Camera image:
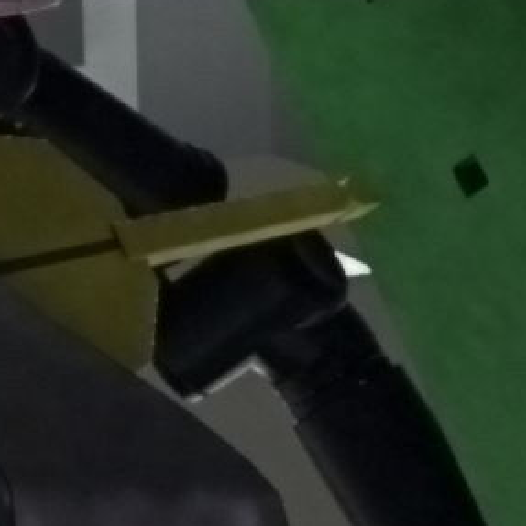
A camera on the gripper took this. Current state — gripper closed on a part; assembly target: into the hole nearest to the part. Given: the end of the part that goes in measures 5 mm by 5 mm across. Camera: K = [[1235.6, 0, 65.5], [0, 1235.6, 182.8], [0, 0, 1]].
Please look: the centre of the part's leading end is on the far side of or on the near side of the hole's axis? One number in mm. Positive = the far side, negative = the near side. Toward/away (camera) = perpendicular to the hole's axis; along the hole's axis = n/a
0.1

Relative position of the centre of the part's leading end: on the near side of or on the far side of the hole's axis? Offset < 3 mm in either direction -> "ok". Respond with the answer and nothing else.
ok

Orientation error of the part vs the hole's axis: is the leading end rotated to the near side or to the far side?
far side

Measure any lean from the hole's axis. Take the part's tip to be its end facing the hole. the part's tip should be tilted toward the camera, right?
yes

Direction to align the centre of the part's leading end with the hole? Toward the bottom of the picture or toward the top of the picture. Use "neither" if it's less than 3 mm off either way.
neither

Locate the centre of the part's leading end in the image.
[363, 195]

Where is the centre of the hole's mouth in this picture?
[469, 175]

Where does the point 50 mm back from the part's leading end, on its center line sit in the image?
[130, 245]

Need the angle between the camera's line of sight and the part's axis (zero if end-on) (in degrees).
35°

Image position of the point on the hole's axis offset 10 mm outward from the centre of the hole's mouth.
[423, 184]

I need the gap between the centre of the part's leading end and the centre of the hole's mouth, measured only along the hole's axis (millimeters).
22.3 mm

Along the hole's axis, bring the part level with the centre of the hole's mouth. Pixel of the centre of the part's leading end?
[468, 174]
